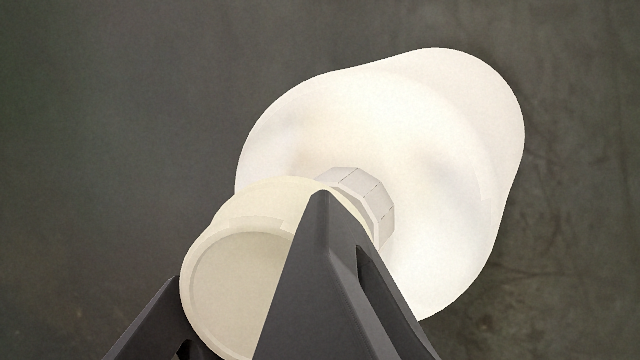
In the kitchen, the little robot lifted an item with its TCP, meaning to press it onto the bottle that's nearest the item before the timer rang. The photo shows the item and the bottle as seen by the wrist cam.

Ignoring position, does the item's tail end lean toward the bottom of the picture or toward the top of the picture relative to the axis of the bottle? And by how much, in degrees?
4° down

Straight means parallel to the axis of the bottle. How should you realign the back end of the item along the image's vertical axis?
Tilt it up

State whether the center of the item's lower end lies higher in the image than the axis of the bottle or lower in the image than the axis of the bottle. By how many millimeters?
7.1 mm higher

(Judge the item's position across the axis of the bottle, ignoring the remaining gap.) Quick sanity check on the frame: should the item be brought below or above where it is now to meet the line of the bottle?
Below

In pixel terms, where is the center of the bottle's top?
x=326, y=233

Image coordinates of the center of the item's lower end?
x=292, y=253

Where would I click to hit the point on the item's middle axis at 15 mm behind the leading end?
x=275, y=280

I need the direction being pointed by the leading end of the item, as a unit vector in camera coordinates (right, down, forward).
[0.21, -0.29, 0.93]

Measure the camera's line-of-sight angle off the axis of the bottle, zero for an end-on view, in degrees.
25

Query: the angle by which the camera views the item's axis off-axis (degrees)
27

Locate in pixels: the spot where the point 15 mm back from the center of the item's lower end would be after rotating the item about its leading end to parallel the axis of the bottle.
x=267, y=275

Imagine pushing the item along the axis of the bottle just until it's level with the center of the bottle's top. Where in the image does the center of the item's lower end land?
x=339, y=211
